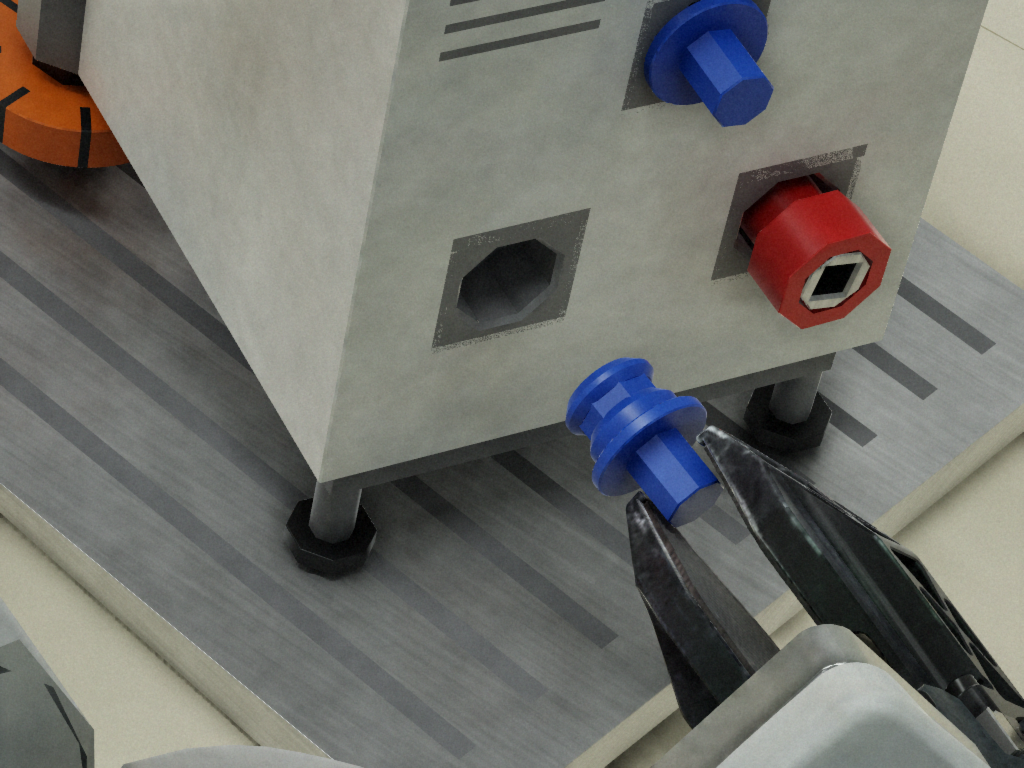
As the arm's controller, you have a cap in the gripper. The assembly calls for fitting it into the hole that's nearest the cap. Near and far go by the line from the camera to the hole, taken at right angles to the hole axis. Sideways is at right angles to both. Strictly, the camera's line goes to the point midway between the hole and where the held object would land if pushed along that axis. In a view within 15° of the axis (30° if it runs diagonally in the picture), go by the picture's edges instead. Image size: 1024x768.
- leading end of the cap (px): (601, 386)
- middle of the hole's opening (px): (509, 283)
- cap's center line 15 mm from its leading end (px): (652, 449)
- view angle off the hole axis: 54°
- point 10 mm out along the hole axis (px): (534, 321)
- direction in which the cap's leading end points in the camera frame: [-0.57, -0.72, 0.39]
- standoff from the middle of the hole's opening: 28.9 mm
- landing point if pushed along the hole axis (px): (527, 273)
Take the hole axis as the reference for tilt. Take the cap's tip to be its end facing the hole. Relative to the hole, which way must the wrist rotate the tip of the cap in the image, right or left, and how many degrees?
Right, 5 degrees
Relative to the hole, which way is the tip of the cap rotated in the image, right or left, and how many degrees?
Left, 5 degrees
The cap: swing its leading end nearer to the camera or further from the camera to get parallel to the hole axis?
further
